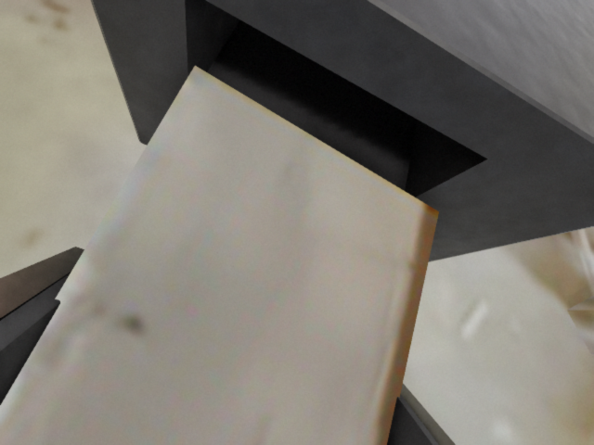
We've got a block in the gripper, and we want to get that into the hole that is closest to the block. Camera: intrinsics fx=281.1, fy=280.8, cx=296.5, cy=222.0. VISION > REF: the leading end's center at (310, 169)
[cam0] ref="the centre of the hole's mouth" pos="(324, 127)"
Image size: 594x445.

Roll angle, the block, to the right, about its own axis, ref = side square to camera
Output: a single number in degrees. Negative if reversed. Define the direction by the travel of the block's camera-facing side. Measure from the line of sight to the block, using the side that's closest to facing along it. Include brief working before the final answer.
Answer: Across its leading end, its midline runs from (191, 103) to (401, 220)
Square to the camera, that would run from (195, 124) to (422, 212)
So it's rolled about 16° to the right
Answer: 16
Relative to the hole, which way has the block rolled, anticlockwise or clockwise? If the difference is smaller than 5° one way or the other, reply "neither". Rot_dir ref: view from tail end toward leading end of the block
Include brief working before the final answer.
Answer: Across its leading end, its midline runs from (191, 103) to (401, 220)
Matched to the hole, that would run from (192, 111) to (410, 217)
So it's rolled about 7° clockwise
Answer: Clockwise
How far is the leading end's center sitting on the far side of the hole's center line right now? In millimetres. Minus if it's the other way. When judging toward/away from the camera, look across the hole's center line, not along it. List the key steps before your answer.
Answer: Leading end at (310, 169), hole at (324, 127)
Gap along the axis ≈ 4.7 mm
Pushed straight in, it lands at (314, 155)
Its miss has a component of 30.2 px further from the camera
Scale that way ≈ 2.46 px/mm
Offset = 30.2 / 2.46 = 12.3 mm
Answer: 12.3
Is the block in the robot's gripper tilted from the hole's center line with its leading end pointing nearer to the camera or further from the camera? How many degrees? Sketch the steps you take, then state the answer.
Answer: If it were straight, the block would be seen about 56° from end-on
It's seen about 62° from end-on
Its tail end leans 62 - 56 = 6° further from the camera, so its leading end points nearer to the camera
Answer: Nearer, 6°
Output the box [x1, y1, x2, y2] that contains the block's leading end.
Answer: [189, 65, 439, 226]
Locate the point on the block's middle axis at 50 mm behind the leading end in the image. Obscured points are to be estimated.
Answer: (239, 353)
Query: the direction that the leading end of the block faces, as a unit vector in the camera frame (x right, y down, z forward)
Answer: [0.33, -0.90, 0.29]
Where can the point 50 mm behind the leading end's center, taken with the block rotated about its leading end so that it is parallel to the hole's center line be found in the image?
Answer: (243, 358)
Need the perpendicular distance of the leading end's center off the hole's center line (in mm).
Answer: 12.3 mm
